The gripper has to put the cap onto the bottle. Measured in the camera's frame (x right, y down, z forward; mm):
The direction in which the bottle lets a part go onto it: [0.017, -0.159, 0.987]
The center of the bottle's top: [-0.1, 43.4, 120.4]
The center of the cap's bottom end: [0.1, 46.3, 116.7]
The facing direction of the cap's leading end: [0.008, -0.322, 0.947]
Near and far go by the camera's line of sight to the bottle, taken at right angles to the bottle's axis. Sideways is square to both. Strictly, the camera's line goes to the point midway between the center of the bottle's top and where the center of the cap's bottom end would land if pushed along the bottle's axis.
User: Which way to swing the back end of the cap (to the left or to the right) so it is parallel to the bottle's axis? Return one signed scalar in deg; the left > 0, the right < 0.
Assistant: +0.8
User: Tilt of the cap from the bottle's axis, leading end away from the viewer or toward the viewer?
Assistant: toward
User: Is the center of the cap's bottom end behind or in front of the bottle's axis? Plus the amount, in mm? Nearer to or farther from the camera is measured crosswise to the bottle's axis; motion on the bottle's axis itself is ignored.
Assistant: behind, 2.4 mm
